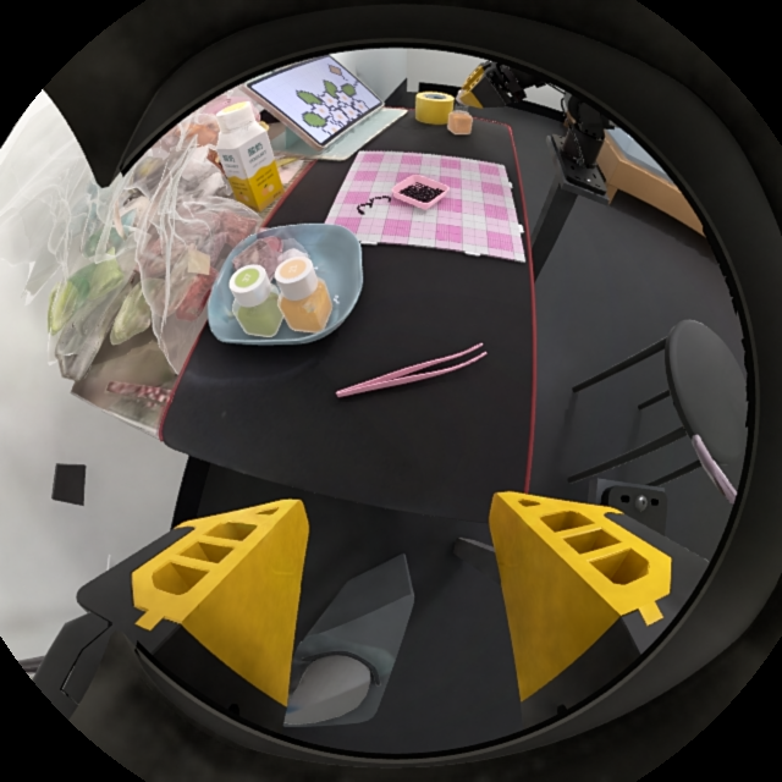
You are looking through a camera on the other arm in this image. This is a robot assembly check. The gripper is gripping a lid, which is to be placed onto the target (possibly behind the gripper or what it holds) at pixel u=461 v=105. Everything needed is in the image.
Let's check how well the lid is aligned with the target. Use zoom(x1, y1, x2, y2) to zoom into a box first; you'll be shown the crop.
zoom(400, 40, 530, 170)
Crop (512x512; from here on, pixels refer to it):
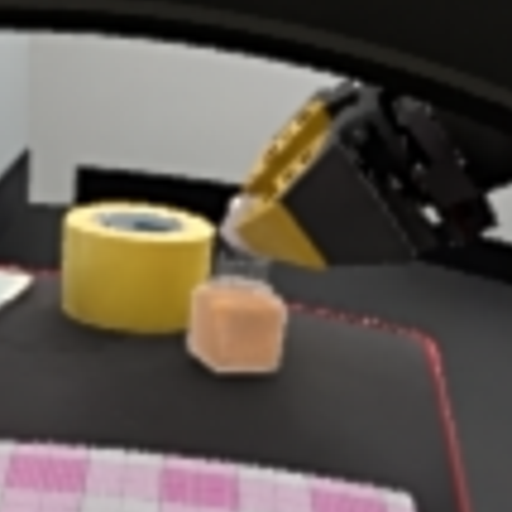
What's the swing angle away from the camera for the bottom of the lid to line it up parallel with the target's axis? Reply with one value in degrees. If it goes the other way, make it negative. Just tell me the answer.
-8
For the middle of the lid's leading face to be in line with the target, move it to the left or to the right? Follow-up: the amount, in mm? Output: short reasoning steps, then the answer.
Bottom at (253,243), target at (244,257)
Gap along the axis ≈ 6.5 mm
Pushed straight on, it lands at (251,256)
Its miss has a component of 7.1 px to the right
Scale that way ≈ 2.4 px/mm
Offset = 7.1 / 2.4 = 3.0 mm
So: 3.0 mm left
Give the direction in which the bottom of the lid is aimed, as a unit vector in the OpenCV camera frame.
[-0.18, 0.20, 0.96]
